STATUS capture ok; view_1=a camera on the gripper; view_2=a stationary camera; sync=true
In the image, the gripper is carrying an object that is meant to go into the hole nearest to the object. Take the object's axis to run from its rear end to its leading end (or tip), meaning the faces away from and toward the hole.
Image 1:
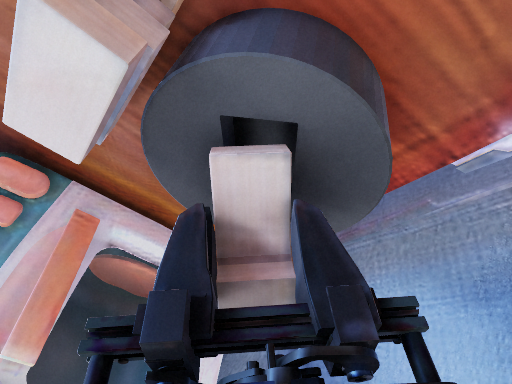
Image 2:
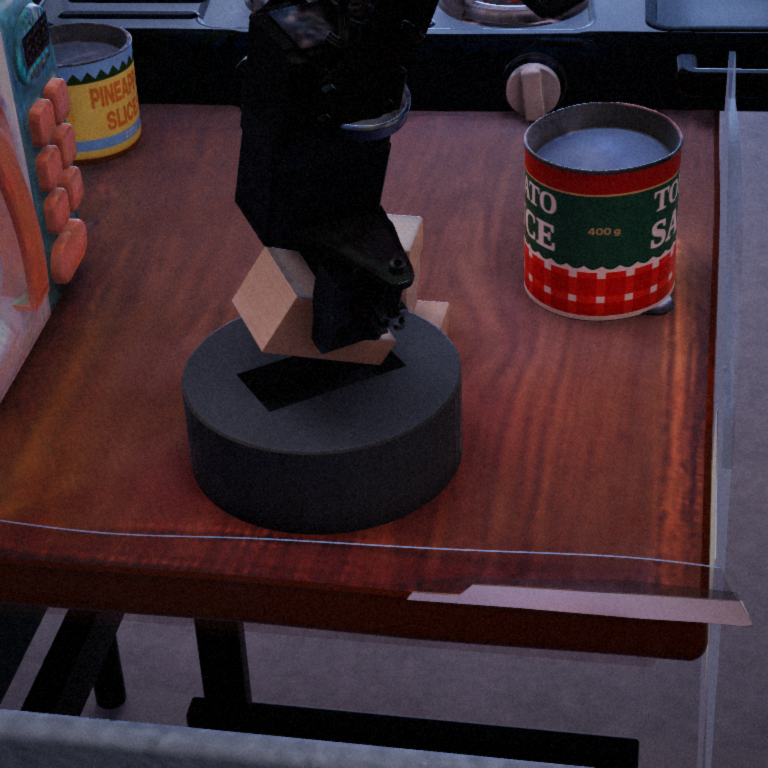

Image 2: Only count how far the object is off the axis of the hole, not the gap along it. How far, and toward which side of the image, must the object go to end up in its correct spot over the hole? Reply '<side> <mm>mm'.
right 4.8mm
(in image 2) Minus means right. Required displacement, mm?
-4.8 mm
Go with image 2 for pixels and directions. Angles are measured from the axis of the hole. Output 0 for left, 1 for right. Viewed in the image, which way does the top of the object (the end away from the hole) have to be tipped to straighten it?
0
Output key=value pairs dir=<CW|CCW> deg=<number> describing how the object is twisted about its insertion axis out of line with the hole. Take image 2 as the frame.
dir=CCW deg=2
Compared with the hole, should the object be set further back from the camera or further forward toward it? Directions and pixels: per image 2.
Further back
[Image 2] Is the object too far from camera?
No
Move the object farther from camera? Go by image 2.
Yes
